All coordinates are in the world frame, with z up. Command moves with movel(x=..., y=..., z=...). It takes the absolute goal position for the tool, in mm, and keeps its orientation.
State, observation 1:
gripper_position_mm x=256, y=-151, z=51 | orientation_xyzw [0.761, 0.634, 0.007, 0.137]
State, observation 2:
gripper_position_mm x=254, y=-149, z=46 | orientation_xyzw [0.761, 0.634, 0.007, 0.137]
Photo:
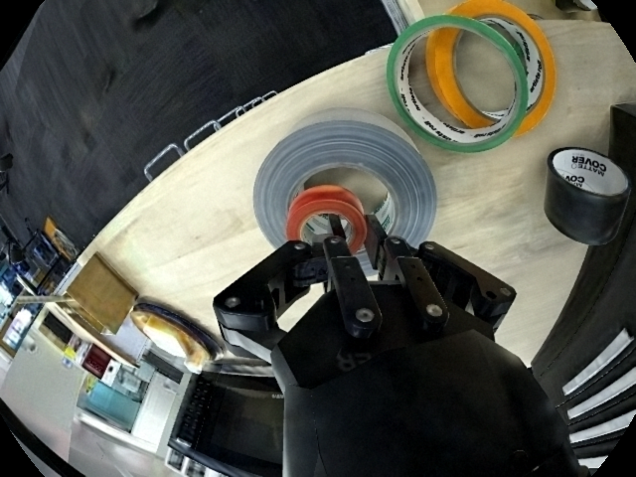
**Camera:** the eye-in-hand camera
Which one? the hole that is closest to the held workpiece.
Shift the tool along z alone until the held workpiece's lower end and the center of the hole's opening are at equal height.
movel(x=254, y=-149, z=40)

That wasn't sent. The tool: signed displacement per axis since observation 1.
x=-2, y=2, z=-5

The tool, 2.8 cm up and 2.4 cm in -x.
movel(x=230, y=-149, z=74)
